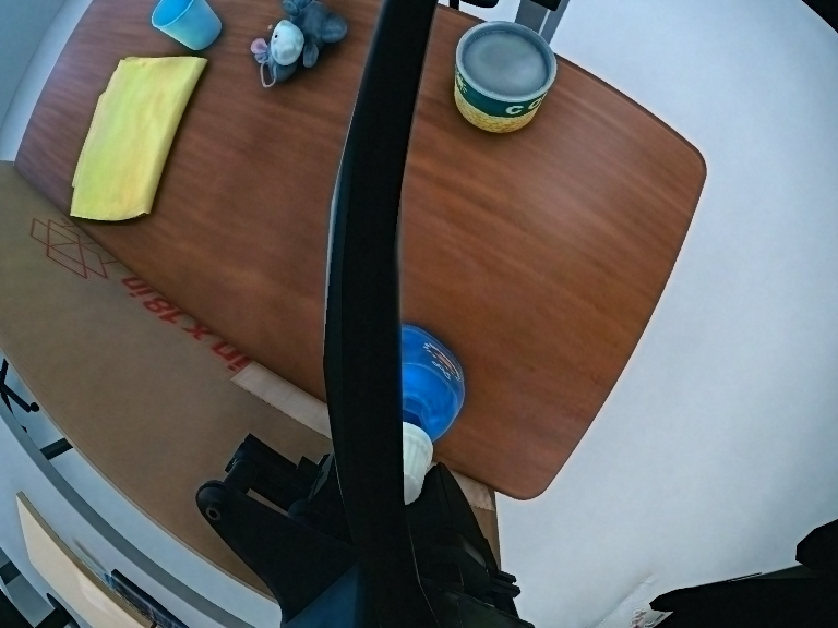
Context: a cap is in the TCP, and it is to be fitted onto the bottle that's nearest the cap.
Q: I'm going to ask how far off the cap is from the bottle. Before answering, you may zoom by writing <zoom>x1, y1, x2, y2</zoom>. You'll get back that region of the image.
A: <zoom>360, 380, 490, 510</zoom>
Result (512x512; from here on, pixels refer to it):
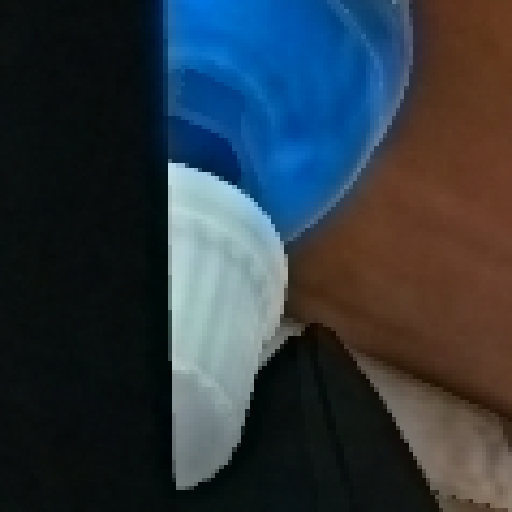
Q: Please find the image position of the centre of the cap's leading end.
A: (158, 256)
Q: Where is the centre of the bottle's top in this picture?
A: (172, 186)
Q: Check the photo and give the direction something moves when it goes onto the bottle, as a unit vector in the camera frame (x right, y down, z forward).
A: [0.06, -0.11, 0.99]
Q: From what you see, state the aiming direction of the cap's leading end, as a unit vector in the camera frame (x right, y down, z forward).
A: [0.09, -0.36, 0.93]
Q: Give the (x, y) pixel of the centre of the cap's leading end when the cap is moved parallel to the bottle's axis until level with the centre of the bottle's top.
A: (179, 172)
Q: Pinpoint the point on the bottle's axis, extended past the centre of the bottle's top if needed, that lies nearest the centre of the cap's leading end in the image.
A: (151, 271)
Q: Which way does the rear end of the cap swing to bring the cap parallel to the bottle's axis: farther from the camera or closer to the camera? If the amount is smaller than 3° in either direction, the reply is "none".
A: Closer
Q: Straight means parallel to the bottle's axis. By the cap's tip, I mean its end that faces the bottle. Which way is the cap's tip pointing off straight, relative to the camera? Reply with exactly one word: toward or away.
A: toward
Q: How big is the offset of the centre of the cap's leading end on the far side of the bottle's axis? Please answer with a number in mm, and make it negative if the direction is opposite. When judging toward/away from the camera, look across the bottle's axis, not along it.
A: -1.9
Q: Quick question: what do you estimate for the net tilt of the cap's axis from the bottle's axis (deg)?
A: 14.9°
